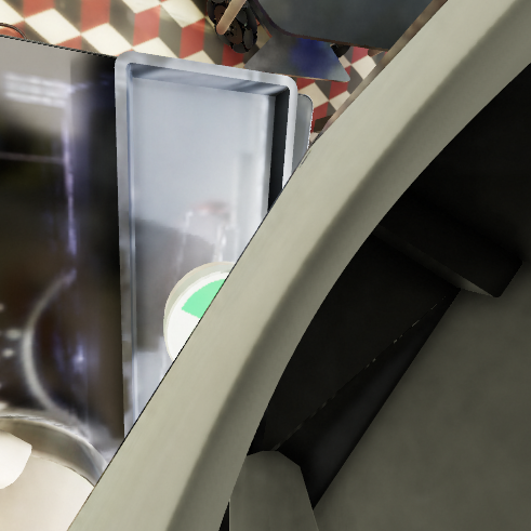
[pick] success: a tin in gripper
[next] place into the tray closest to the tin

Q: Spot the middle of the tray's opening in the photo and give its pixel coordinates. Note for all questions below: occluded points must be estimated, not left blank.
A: [207, 295]

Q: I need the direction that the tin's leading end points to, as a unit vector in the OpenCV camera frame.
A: [-0.28, -0.22, 0.94]

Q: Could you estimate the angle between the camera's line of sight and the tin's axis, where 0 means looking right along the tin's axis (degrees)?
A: 30°

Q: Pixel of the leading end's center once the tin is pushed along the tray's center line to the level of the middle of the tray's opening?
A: [211, 300]

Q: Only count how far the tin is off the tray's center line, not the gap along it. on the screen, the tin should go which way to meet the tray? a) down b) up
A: b

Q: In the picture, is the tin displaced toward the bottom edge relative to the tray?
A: Yes
